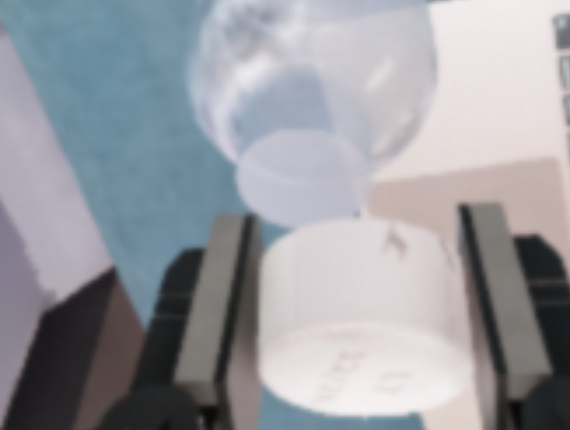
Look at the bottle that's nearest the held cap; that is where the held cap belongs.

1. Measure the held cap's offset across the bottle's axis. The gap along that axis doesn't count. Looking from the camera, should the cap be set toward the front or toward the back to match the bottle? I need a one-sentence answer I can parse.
It should be set toward the back.
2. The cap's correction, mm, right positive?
-10.2 mm
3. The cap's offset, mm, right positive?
10.2 mm
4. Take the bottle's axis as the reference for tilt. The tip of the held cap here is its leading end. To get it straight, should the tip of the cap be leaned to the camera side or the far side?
Lean it 13.2° to the far side.
